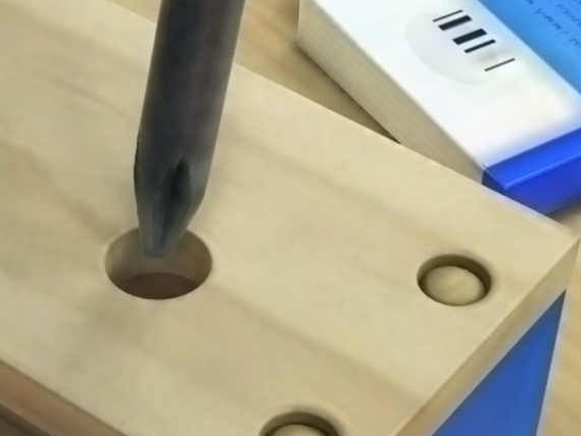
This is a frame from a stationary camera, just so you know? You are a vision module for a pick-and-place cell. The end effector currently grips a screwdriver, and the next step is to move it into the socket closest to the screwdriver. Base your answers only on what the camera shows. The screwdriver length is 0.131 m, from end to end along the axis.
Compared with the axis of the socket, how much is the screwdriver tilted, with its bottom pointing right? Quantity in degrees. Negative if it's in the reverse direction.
-8
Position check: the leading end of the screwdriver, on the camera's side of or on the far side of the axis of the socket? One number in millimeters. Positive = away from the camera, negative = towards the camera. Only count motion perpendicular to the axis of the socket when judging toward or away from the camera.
-0.6
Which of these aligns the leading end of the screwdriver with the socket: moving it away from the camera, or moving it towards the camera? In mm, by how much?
0.6 mm away
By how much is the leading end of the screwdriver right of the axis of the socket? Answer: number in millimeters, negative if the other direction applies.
-0.3
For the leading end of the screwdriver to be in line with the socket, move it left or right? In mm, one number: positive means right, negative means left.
0.3
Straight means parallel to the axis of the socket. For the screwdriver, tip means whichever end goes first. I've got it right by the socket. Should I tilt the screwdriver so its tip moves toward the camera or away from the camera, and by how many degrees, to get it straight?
Tip away from the camera, 5°
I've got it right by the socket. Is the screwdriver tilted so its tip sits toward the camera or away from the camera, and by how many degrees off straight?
Tip toward the camera, 5°
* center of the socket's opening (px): (158, 260)
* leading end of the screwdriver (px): (155, 251)
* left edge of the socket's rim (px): (104, 261)
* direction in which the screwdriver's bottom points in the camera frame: [-0.22, 0.78, 0.59]
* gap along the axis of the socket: 2.4 mm
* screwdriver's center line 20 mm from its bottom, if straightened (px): (155, 139)
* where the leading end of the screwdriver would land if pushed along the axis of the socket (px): (155, 263)
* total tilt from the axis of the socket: 10°
